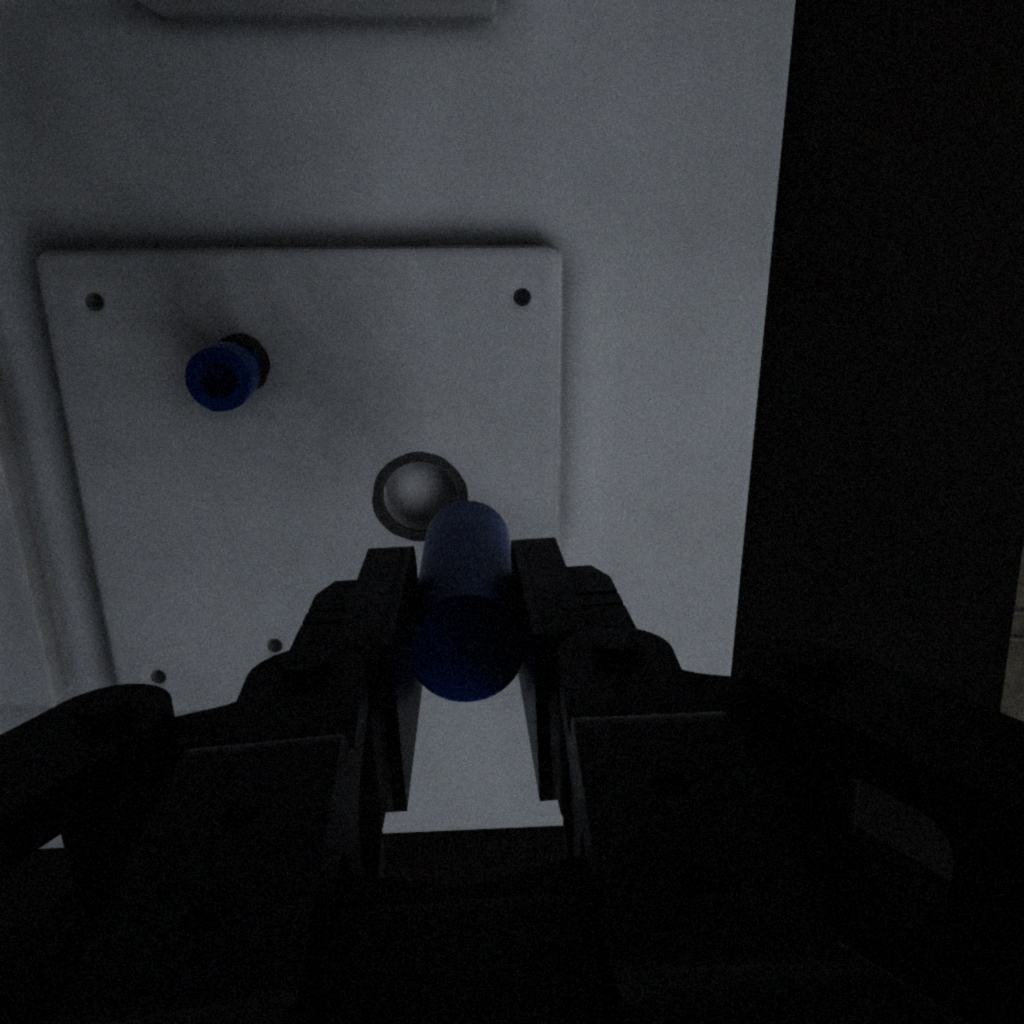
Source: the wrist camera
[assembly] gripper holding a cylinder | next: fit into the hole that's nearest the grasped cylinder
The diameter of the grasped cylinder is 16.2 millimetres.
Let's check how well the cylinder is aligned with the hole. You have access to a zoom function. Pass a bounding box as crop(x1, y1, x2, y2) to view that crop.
crop(240, 360, 650, 770)
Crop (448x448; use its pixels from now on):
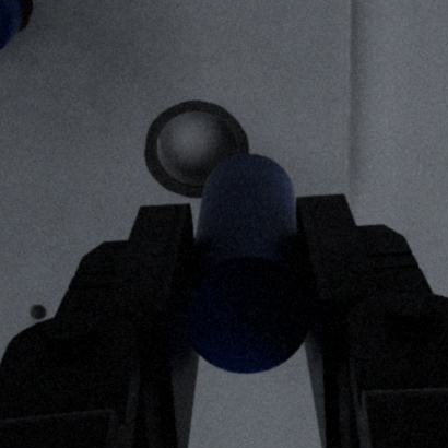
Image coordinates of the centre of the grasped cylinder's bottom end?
(248, 196)
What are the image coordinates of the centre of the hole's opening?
(197, 149)
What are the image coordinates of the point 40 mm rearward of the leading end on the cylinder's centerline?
(247, 288)
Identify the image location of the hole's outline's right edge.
(237, 152)
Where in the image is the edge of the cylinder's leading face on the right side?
(294, 199)
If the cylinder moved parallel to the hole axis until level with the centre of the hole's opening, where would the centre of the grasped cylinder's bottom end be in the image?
(247, 138)
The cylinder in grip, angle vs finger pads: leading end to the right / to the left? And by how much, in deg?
right, 1°
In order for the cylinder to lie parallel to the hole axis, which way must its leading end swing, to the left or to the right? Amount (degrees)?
left, 1°
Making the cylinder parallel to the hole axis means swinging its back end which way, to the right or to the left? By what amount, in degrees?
right, 1°
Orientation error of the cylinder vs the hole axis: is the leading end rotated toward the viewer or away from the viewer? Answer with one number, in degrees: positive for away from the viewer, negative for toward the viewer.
3
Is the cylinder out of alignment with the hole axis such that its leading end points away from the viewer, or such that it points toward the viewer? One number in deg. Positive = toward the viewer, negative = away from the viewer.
-3
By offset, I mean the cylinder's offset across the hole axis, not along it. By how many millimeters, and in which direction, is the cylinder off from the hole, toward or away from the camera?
3.3 mm toward the camera
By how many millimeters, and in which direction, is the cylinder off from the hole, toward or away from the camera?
3.3 mm toward the camera
